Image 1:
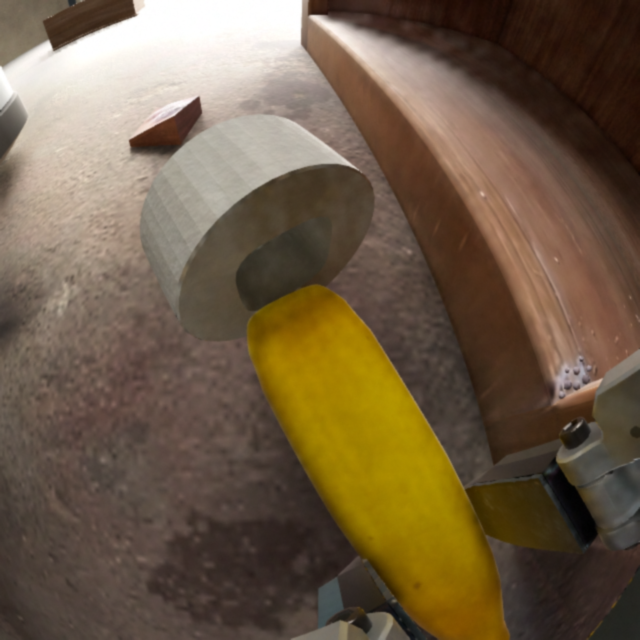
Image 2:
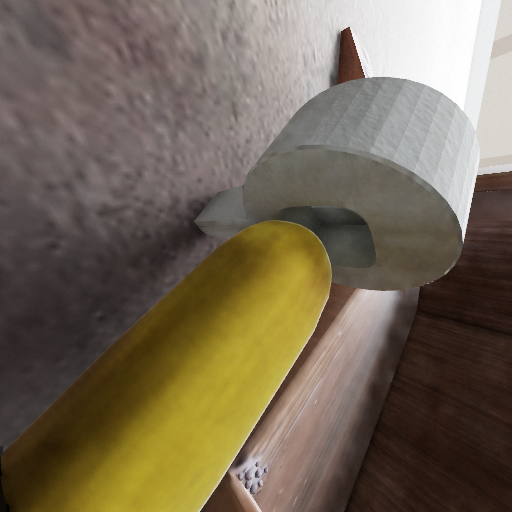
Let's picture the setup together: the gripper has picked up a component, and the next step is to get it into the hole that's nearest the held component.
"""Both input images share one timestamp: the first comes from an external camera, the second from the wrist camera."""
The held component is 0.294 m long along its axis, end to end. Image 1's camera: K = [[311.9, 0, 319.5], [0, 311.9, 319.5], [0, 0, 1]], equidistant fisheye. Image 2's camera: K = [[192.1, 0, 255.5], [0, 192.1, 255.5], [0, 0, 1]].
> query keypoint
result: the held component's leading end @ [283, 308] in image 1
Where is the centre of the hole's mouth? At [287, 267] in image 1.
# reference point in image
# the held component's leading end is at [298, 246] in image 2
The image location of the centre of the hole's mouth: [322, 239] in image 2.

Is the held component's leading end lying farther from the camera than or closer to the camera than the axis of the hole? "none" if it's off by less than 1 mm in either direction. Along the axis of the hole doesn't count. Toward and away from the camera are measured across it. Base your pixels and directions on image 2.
Closer
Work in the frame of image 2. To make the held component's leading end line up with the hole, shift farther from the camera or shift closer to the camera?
Farther
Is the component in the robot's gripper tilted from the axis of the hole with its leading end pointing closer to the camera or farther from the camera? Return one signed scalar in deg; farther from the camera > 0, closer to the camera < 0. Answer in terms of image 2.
+1.6
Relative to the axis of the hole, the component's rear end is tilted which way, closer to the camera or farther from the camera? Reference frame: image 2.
Closer
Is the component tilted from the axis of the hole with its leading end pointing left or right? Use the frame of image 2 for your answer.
Right
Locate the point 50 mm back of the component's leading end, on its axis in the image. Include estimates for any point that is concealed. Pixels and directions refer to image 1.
[374, 468]
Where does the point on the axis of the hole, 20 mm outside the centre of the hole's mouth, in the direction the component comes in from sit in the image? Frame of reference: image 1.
[329, 319]
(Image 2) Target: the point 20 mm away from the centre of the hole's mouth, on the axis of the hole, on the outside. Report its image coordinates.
[297, 288]
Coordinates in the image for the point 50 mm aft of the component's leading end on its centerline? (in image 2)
[177, 389]
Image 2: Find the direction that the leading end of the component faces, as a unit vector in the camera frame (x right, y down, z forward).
[0.64, -0.70, 0.31]
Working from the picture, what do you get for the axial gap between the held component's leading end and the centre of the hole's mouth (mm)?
9.2 mm
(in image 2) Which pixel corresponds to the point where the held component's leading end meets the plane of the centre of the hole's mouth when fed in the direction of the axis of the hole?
[309, 224]
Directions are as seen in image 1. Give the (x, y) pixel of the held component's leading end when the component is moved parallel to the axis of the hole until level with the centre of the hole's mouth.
[265, 284]
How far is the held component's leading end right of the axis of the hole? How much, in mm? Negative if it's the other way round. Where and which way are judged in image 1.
-7.9
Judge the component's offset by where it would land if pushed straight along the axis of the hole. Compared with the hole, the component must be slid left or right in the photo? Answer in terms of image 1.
Right
